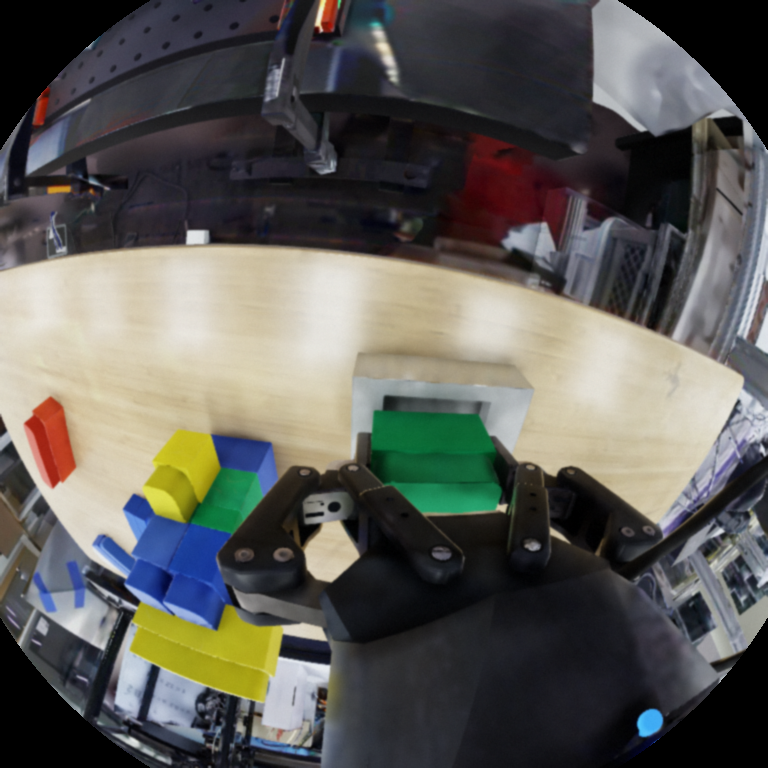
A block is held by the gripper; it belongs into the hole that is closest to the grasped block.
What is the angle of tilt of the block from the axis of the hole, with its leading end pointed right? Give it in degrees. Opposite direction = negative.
-1
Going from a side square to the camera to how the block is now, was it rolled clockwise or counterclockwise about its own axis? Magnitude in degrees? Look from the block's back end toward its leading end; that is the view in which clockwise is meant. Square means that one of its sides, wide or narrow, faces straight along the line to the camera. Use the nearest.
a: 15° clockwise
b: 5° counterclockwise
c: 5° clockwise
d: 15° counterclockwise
a
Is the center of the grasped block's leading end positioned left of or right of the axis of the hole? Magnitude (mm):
7.6 mm left
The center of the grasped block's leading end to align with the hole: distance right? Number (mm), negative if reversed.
7.6
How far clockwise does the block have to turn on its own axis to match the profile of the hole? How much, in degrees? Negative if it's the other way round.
1
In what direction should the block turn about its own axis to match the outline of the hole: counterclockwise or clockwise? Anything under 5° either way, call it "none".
none
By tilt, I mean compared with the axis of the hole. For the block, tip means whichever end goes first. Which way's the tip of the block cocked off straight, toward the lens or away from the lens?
Away
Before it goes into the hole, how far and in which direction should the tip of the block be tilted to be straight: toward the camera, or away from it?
3° toward the camera
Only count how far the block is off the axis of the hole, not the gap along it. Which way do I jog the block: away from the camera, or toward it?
toward
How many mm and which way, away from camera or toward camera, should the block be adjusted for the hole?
2.3 mm toward the camera.
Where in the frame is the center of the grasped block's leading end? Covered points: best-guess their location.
x=424, y=434
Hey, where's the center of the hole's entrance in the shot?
x=435, y=422
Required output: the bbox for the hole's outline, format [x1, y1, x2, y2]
[379, 395, 491, 445]
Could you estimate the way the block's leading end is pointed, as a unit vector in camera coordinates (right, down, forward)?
[0.01, -0.42, 0.91]
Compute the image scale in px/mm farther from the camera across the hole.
1.3
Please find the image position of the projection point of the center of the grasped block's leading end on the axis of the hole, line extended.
x=436, y=429
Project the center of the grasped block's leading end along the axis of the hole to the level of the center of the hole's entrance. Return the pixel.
x=423, y=427
